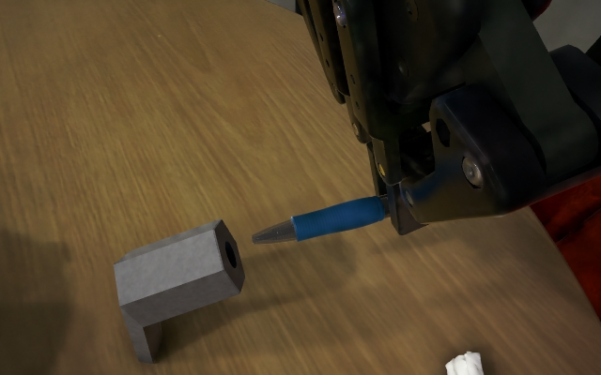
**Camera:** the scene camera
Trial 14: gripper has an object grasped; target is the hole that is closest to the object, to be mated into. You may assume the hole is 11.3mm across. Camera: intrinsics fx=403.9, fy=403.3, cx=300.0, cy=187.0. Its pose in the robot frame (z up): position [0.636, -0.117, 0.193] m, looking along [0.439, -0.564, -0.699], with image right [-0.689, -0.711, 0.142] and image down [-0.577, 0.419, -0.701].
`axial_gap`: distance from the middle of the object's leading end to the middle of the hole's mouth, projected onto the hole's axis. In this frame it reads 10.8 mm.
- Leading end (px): (252, 239)
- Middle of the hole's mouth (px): (230, 254)
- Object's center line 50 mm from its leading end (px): (371, 210)
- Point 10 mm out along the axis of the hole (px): (254, 246)
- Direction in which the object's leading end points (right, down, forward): [-0.96, 0.22, -0.19]
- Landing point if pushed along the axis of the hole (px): (226, 249)
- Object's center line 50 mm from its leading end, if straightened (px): (374, 196)
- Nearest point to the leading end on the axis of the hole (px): (256, 245)
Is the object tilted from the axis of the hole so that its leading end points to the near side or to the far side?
Near side
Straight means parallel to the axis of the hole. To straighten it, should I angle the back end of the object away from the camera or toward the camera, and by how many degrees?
Toward the camera, 14 degrees
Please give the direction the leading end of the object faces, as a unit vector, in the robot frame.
[0.45, 0.88, -0.16]
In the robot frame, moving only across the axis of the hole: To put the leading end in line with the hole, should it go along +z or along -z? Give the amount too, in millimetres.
-z, 5 mm
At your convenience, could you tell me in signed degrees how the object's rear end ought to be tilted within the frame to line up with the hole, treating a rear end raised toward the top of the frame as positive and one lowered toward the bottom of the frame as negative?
+6°
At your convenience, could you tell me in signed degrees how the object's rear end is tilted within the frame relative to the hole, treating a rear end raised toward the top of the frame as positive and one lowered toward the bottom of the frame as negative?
-6°
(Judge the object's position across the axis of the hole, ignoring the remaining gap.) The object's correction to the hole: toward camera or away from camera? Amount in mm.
Away from camera, 4 mm.
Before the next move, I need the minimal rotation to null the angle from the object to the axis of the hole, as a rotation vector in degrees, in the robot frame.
[-13, 6, -4]
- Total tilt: 15 degrees
